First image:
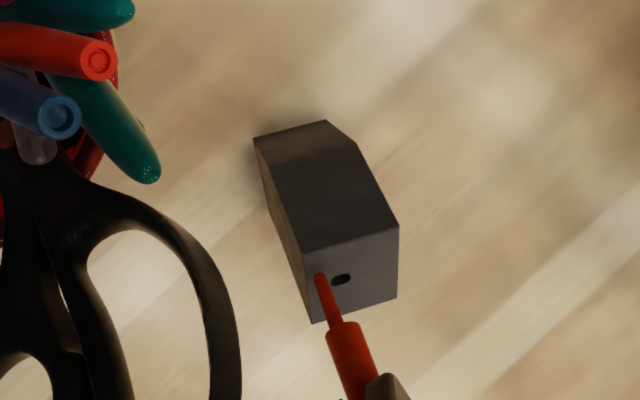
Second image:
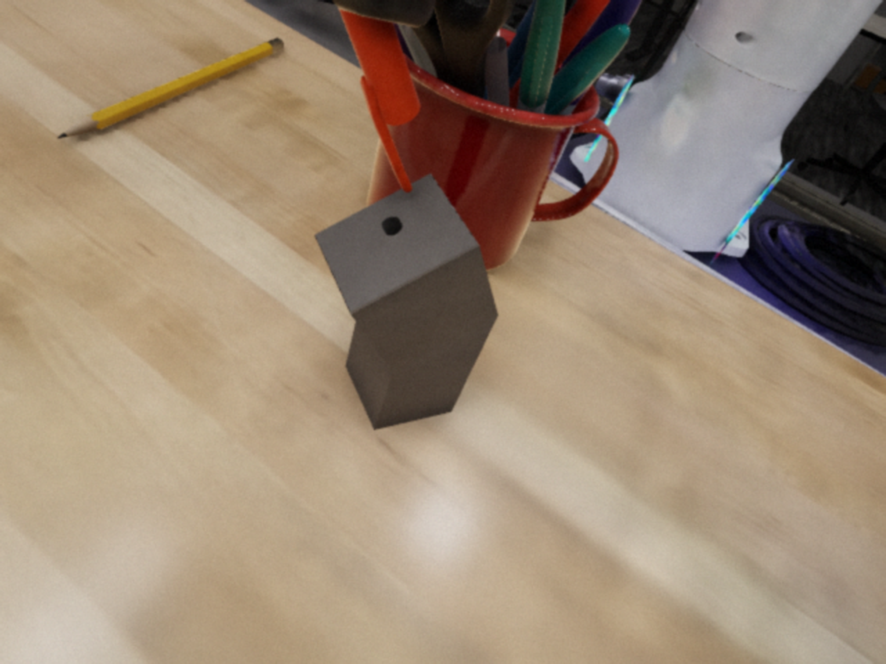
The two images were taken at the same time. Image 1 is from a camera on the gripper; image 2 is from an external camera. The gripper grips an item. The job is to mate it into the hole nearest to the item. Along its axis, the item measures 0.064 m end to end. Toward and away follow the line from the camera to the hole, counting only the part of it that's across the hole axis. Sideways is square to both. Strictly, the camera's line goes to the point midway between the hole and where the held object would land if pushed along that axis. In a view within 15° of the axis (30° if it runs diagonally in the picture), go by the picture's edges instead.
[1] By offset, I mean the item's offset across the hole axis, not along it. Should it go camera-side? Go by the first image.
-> No.
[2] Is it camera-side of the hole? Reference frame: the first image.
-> Yes.
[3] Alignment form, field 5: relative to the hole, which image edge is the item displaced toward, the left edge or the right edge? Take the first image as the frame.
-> Left edge
